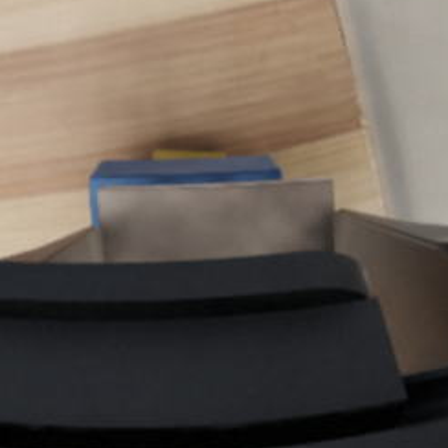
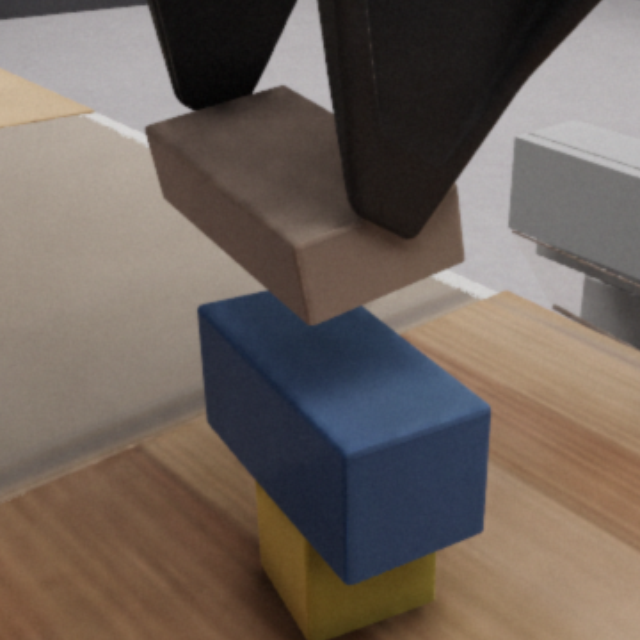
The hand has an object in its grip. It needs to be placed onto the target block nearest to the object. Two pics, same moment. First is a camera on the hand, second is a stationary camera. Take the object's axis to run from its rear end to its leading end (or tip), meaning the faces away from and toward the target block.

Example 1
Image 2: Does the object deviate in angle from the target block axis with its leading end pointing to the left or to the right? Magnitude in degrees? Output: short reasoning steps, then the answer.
Leading end at [302, 226]
10 mm back along its center line: [291, 172]
If it were straight, that would be at [300, 169]
The difference has a component of 9.2 px to the left
At about 6.12 px/mm, that's 9.2 / 6.12 = 1.5 mm
Its rear end leans asin(1.5 / 10) = 9° that way, so its leading end points to the right
=> 9° right

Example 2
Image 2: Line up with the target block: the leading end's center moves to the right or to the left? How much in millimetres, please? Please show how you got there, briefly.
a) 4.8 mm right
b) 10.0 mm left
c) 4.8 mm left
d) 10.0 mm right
Leading end at [302, 226], target block at [334, 350]
Gap along the axis ≈ 21.0 mm
Pushed straight on, it lands at [306, 334]
Its miss has a component of 27.4 px to the left
Scale that way ≈ 5.66 px/mm
Offset = 27.4 / 5.66 = 4.8 mm
=> a

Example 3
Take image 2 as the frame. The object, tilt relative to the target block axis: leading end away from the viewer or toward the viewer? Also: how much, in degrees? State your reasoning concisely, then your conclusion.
Leading end at [302, 226]
10 mm back along its center line: [291, 172]
If it were straight, that would be at [300, 169]
The difference has a component of 1.7 px toward the viewer
At about 1.97 px/mm, that's 1.7 / 1.97 = 0.9 mm
Its rear end leans asin(0.9 / 10) = 5° that way, so its leading end points away from the viewer
=> 5° away

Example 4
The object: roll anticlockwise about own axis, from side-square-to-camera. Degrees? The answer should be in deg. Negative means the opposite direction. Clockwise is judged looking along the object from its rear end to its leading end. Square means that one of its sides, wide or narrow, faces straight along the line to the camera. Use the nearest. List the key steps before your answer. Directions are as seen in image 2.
Across its leading end, its midline runs from [226, 254] to [373, 199]
Square to the camera, that would run from [219, 241] to [383, 211]
So it's rolled about 22° anticlockwise
=> +22

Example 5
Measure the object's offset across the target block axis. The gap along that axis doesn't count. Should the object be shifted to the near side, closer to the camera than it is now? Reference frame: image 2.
Yes
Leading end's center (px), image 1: [216, 233]
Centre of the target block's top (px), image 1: [187, 219]
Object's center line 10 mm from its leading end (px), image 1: [218, 238]
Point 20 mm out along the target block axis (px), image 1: [188, 239]
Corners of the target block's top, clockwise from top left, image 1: [87, 175], [283, 168], [285, 255], [93, 262]
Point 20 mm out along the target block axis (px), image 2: [332, 245]
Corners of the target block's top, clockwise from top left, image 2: [192, 304], [326, 274], [496, 403], [344, 453]
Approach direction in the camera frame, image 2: [-0.06, 0.87, 0.49]
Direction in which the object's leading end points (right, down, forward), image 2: [0.08, 0.81, 0.58]
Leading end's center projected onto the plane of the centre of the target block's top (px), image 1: [212, 213]

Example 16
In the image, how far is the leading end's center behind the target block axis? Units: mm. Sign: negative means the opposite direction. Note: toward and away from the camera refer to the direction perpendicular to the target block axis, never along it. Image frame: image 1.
-1.0

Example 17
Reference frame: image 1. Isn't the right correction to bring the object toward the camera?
No
